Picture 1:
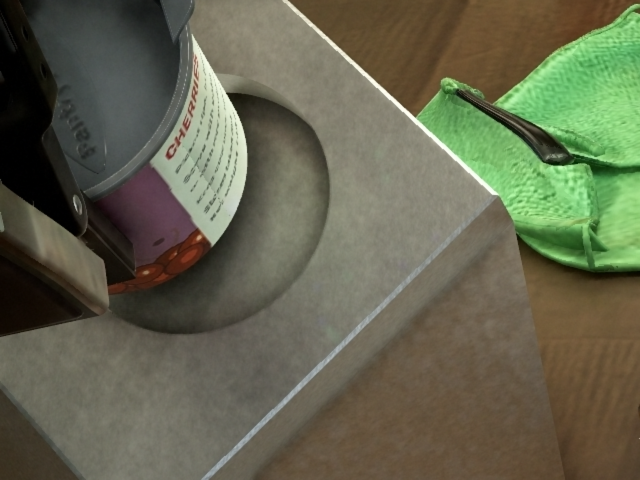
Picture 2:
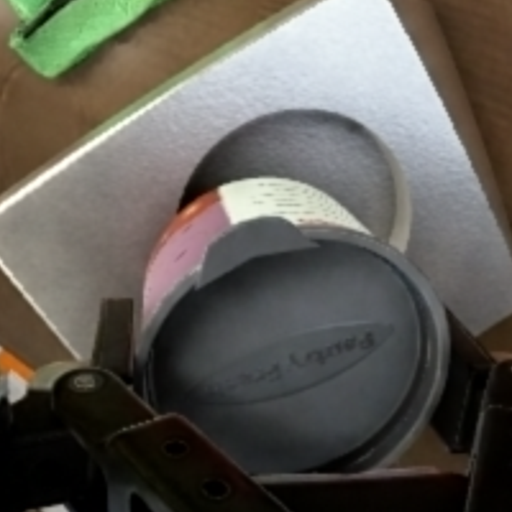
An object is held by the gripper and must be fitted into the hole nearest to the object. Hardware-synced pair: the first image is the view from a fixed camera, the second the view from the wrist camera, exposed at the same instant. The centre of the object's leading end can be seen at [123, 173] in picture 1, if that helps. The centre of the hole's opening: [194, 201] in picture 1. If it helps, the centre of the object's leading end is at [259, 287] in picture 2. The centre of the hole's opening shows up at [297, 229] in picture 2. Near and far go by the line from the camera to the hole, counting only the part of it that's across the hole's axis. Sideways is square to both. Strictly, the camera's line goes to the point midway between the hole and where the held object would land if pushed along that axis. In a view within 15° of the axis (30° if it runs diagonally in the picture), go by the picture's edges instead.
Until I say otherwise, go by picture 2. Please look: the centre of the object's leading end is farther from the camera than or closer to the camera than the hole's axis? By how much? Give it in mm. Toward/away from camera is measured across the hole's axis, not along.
8 mm farther
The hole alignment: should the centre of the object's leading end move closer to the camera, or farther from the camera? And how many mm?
8 mm closer
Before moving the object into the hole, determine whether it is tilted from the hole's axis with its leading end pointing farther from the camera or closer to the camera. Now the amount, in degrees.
1° farther
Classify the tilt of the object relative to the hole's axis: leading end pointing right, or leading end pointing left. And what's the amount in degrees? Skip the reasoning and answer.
1° right
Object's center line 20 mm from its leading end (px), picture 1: [93, 139]
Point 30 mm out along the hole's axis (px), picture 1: [149, 154]
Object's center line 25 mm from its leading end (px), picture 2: [275, 328]
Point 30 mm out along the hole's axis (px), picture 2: [327, 272]
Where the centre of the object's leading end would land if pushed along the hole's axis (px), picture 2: [257, 282]
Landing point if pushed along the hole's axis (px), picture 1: [128, 177]
